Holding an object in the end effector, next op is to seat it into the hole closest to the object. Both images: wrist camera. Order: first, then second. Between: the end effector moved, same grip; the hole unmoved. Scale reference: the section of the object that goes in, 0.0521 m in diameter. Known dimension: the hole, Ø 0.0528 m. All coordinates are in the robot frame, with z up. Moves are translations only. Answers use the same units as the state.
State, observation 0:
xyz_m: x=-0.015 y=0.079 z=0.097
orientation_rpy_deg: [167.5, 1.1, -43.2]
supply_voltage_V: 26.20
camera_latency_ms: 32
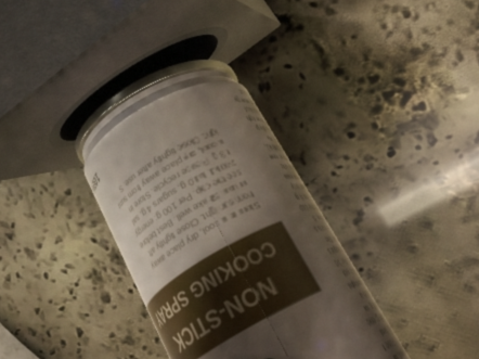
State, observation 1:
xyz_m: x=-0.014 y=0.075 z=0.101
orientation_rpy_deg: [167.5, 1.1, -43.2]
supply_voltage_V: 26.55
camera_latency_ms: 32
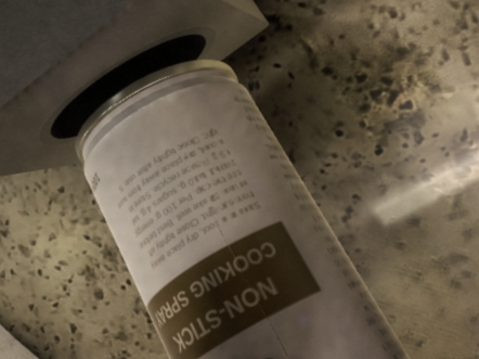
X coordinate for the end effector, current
-0.014 m
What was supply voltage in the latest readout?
26.55 V
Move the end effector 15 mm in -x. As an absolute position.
x=-0.029 y=0.075 z=0.101
